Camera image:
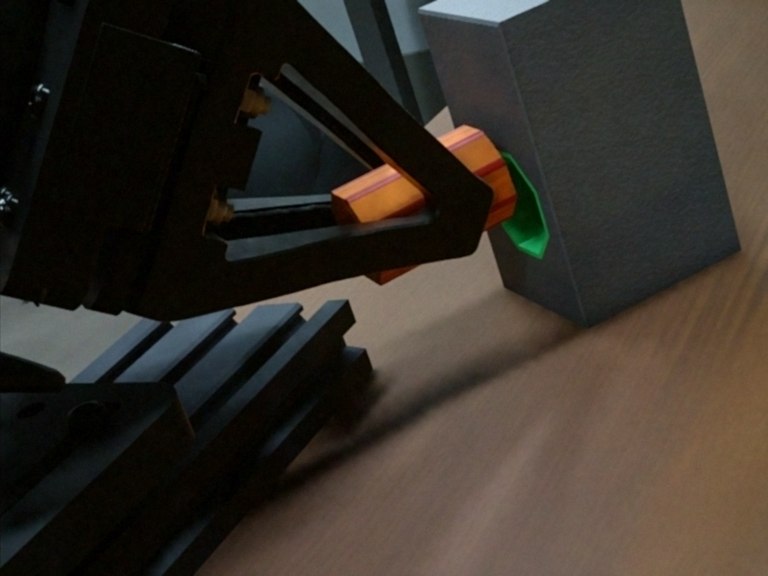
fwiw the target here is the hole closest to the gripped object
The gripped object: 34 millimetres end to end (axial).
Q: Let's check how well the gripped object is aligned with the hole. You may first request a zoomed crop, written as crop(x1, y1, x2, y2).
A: crop(380, 30, 670, 320)
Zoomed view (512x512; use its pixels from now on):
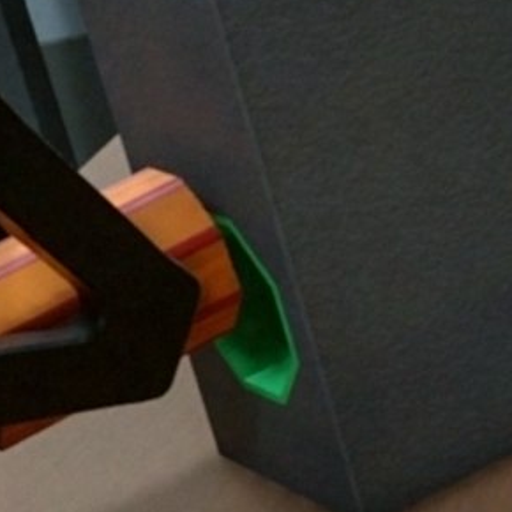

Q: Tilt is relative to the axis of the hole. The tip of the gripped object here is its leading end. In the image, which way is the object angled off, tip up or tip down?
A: Tip up

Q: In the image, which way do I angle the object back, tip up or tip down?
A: Tip down

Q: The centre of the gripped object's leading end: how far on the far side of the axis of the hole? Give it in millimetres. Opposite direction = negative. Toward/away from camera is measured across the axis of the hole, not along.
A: -6.7

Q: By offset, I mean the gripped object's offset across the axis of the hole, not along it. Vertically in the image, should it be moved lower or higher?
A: Lower

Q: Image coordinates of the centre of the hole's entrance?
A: [236, 305]

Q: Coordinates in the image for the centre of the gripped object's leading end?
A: [192, 248]

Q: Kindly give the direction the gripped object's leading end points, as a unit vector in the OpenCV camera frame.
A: [0.86, -0.45, 0.25]

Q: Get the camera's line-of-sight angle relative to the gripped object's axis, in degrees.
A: 70

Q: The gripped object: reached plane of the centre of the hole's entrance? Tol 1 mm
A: No

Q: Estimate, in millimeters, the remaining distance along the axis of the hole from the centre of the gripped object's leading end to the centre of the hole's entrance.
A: 4.8 mm

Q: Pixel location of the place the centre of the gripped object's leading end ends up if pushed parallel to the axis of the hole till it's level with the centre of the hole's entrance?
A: [225, 233]

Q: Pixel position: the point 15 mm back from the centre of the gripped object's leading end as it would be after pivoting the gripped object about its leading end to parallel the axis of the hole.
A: [89, 297]

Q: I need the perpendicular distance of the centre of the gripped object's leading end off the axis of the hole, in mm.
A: 11.1

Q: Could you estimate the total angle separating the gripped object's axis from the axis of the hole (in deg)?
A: 2
